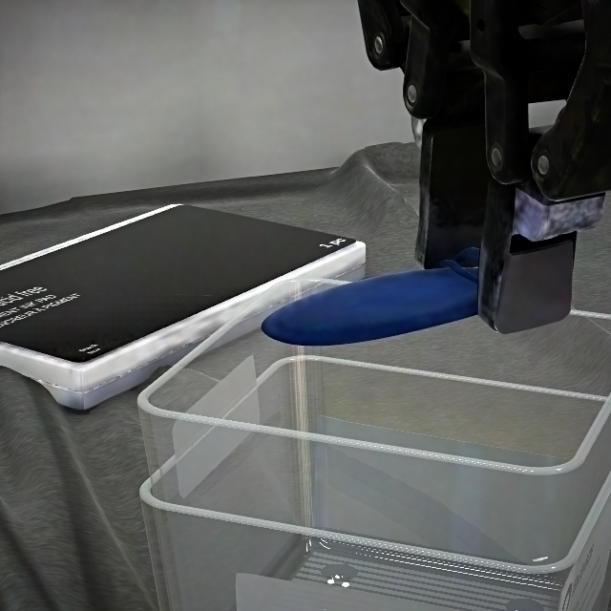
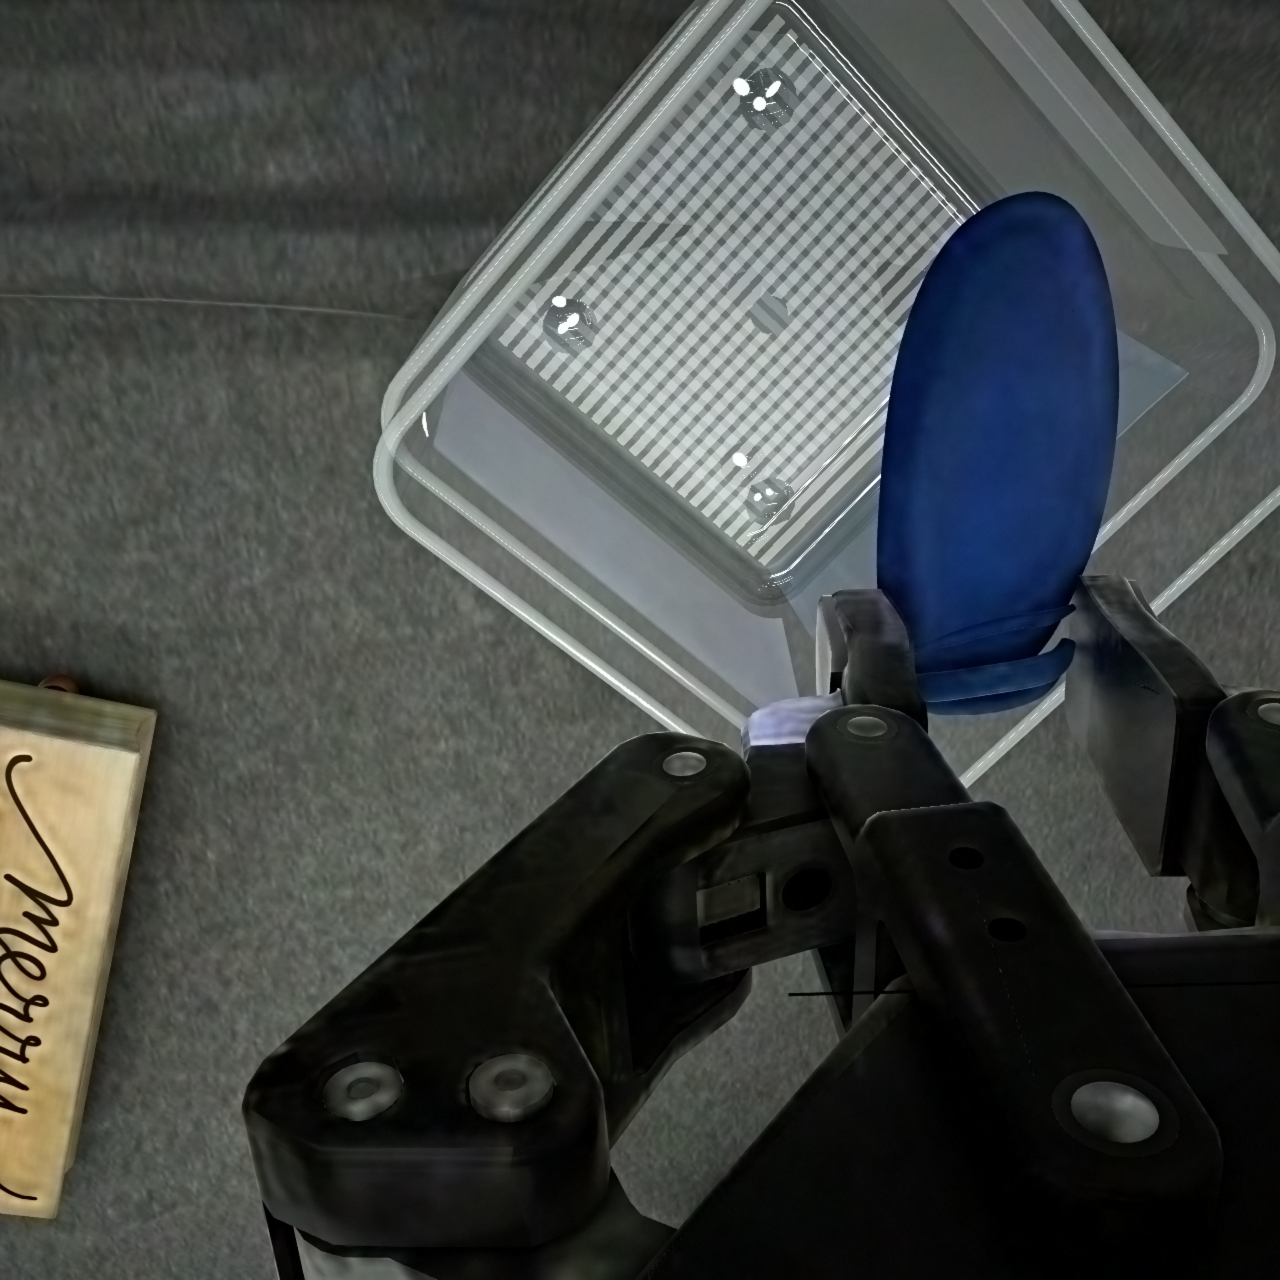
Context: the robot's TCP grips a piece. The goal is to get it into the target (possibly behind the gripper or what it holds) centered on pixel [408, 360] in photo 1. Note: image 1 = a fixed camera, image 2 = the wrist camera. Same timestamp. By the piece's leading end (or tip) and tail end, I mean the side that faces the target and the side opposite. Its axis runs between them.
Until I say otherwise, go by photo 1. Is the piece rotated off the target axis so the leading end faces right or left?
right
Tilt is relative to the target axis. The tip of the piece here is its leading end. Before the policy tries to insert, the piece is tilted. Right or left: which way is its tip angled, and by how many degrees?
Right, 3 degrees
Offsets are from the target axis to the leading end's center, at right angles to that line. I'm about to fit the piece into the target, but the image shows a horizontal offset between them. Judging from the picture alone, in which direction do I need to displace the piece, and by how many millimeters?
Right, 3.8 mm.
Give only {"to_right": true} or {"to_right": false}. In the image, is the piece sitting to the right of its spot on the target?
{"to_right": false}
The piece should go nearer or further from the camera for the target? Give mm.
Nearer, 10.1 mm.
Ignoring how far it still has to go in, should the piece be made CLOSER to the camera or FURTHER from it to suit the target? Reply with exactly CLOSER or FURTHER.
CLOSER
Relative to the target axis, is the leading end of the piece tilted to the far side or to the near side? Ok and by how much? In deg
10° to the far side
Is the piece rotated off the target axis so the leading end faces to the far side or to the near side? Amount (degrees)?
10° to the far side
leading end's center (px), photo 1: [393, 305]
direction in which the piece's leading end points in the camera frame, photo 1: [0.05, 0.87, 0.48]
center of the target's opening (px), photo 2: [889, 440]
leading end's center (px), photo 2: [995, 468]
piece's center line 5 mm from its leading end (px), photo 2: [1005, 477]
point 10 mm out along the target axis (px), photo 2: [912, 465]
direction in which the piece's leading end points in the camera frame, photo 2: [0.01, -0.34, 0.94]
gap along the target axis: 10.1 mm
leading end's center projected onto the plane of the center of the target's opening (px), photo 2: [967, 443]
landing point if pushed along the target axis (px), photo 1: [392, 344]
